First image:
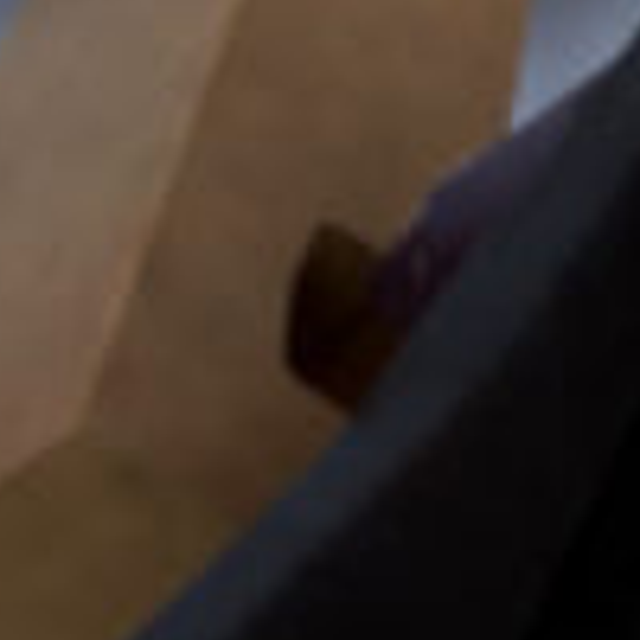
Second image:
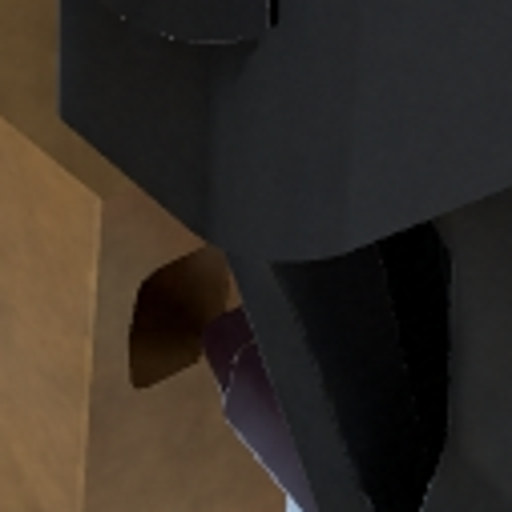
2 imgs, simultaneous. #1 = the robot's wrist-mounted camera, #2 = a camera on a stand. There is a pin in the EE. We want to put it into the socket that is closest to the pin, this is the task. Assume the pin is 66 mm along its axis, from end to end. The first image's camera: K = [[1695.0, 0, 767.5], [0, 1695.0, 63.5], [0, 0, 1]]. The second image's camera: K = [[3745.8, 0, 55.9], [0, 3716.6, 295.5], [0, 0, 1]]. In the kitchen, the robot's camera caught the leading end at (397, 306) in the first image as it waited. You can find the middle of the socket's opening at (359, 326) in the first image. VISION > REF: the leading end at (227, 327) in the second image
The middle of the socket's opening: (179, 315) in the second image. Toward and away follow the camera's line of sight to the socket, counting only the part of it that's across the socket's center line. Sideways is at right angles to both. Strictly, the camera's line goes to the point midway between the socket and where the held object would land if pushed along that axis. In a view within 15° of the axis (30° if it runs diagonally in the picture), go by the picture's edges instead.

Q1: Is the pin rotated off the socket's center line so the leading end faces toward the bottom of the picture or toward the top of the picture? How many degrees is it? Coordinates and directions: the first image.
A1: 1° down
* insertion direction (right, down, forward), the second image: [-0.62, -0.53, 0.58]
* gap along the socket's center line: 5 mm

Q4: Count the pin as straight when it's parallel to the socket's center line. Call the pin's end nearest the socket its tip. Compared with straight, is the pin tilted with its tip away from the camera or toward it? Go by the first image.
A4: It's tilted with its tip toward the camera.
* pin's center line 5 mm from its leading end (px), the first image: (461, 262)

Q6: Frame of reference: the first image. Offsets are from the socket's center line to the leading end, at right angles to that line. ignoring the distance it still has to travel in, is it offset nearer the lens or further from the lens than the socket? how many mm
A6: nearer the lens, 2 mm
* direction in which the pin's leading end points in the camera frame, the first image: [-0.80, 0.54, 0.25]
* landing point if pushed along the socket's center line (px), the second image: (188, 295)
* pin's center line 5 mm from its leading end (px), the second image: (263, 371)
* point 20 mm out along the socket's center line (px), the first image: (593, 171)
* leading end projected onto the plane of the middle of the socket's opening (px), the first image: (344, 341)
